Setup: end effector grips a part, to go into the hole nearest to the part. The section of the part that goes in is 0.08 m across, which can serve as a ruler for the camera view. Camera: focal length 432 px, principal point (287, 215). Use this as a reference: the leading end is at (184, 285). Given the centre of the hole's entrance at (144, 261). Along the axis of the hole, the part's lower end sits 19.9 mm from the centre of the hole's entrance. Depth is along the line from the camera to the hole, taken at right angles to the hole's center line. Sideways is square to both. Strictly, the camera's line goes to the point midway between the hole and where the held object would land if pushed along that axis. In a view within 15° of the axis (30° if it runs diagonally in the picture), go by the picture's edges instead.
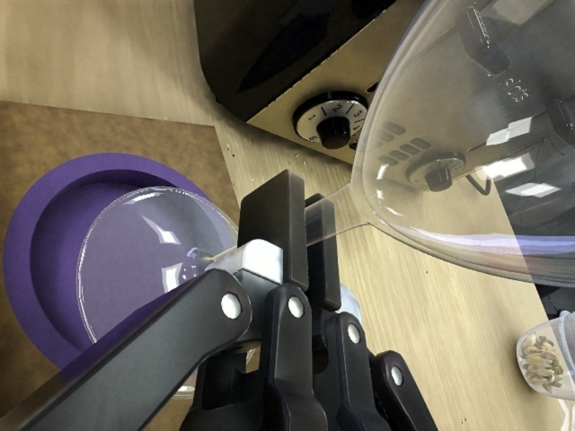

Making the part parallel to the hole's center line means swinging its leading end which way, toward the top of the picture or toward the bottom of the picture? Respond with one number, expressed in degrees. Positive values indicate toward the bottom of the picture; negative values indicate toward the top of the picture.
2

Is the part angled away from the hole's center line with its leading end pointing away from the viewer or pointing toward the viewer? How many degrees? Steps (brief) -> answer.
Leading end at (184, 285)
50 mm back along its center line: (276, 243)
If it were straight, that would be at (269, 242)
The difference has a component of 4.9 px away from the viewer
At about 2.25 px/mm, that's 4.9 / 2.25 = 2.2 mm
Its tail end leans asin(2.2 / 50) = 3° that way, so its leading end points toward the viewer
Answer: 3° toward
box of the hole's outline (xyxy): [29, 169, 228, 369]
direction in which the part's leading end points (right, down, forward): [-0.71, 0.35, 0.61]
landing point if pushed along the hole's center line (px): (158, 297)
